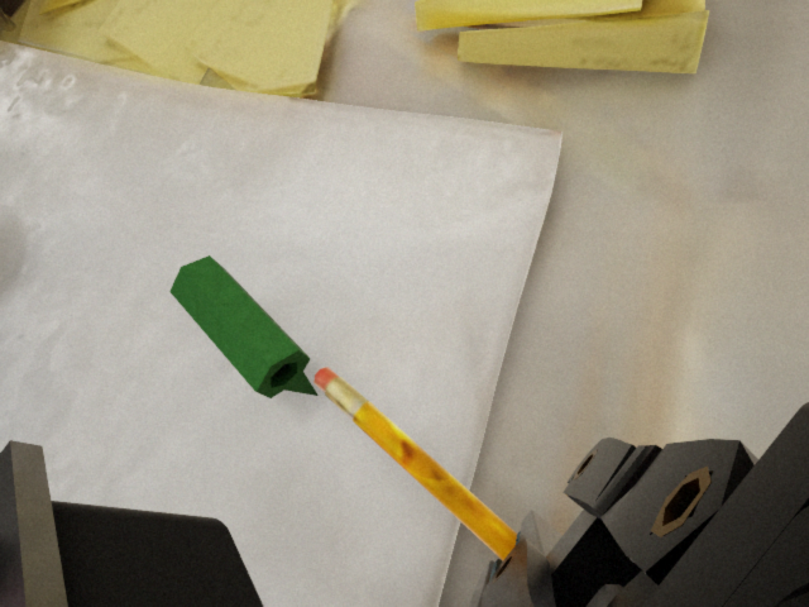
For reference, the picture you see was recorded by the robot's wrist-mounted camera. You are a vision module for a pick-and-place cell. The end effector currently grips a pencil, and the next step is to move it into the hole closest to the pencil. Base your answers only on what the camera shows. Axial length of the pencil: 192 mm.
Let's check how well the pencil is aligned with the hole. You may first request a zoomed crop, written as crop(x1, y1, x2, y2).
crop(230, 280, 390, 440)
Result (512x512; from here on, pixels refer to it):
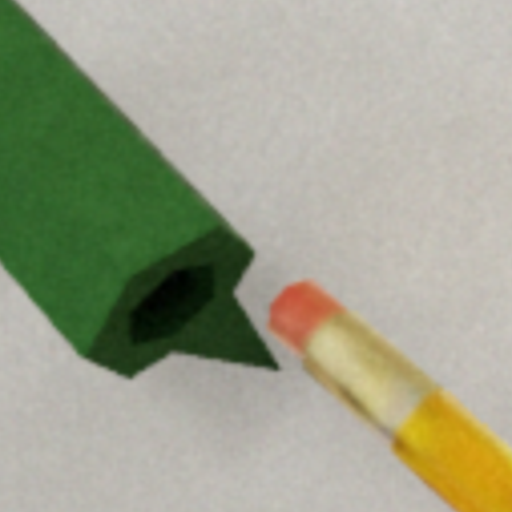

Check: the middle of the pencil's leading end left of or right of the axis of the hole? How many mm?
right, 8.5 mm

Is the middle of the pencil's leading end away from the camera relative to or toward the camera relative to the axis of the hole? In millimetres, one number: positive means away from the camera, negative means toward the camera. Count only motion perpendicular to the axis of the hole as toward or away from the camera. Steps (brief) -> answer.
Leading end at (284, 298), hole at (173, 304)
Gap along the axis ≈ 8.2 mm
Pushed straight in, it lands at (234, 245)
Its miss has a component of 2.7 px toward the camera
Scale that way ≈ 4.36 px/mm
Offset = 2.7 / 4.36 = 0.6 mm
=> -0.6

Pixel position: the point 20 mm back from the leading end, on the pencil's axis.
(425, 427)

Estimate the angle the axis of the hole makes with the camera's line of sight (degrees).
63°

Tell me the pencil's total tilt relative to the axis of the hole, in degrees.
5°
